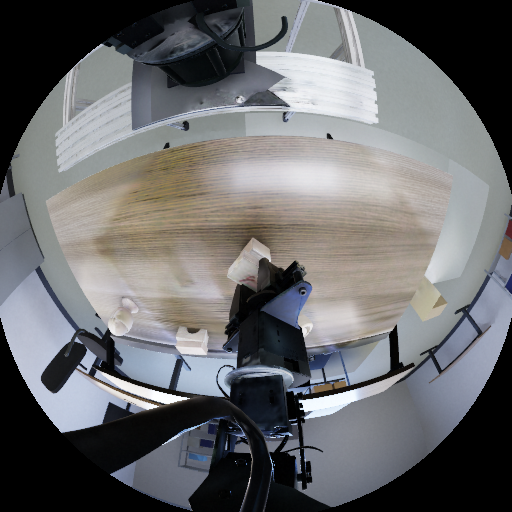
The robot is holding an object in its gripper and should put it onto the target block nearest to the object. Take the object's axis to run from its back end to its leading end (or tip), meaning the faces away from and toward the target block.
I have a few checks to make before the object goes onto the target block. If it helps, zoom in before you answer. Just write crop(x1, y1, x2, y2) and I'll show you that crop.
crop(210, 210, 310, 310)
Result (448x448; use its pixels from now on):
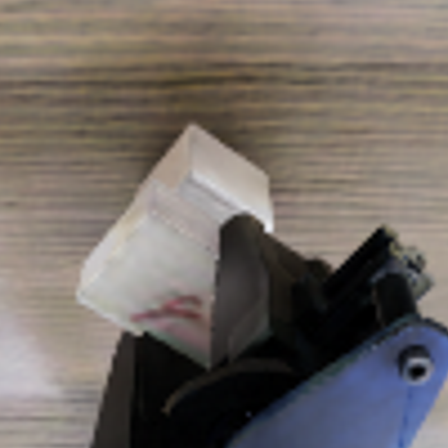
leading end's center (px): (219, 286)
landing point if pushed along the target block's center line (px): (218, 229)
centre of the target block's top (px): (200, 236)
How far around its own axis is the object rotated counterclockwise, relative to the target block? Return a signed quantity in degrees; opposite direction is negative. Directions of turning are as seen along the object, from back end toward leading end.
-1
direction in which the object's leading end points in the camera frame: [-0.01, -0.49, 0.87]
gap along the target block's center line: 25 mm
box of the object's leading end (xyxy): [82, 176, 349, 377]
